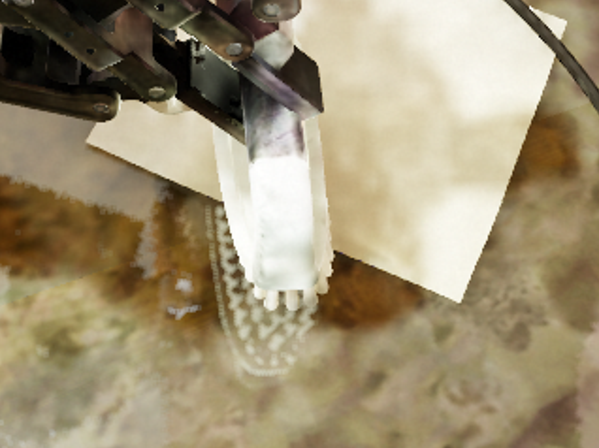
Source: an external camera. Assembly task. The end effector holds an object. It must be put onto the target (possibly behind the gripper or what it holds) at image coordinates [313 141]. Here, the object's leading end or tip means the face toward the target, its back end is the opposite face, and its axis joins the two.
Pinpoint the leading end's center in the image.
(273, 183)
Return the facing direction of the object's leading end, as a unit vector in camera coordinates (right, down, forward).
[0.03, 0.53, 0.85]
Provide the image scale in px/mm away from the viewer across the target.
2.1
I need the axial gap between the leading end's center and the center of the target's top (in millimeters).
15.3
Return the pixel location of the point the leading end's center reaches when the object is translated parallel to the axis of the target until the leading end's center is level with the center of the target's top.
(271, 203)
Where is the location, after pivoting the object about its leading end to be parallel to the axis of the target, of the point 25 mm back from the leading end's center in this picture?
(278, 149)
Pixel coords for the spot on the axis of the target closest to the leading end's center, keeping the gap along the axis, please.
(317, 121)
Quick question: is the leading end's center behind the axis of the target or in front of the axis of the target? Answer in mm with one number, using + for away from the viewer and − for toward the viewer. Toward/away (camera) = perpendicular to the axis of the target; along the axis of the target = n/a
-30.5
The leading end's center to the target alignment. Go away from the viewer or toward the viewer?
away
